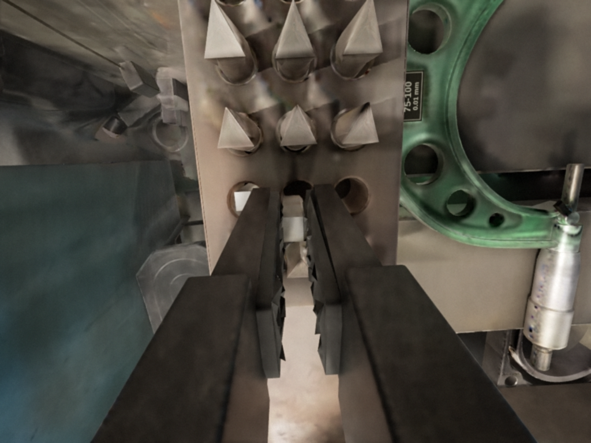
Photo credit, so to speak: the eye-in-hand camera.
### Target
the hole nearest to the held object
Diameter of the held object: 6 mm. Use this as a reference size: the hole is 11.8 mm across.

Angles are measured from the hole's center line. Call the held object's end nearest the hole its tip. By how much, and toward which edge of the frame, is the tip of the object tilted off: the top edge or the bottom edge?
3° toward the top edge
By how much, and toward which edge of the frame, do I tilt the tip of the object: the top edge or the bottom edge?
3° toward the bottom edge
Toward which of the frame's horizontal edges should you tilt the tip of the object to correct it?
Toward the bottom edge
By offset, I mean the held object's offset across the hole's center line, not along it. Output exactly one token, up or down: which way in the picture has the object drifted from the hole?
down
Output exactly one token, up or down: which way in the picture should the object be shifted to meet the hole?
up
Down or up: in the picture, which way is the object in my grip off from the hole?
down
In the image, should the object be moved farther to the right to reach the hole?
Yes
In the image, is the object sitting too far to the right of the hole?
No
